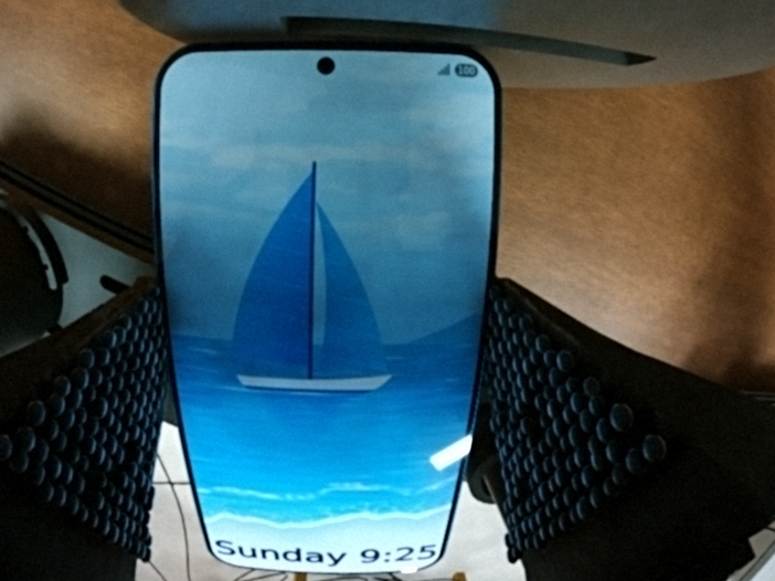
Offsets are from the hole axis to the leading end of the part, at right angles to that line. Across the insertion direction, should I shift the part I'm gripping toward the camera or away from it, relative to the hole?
I should shift it toward the camera.
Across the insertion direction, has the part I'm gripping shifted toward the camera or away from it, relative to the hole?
It has shifted away from the camera.
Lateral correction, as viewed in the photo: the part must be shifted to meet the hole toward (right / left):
Right
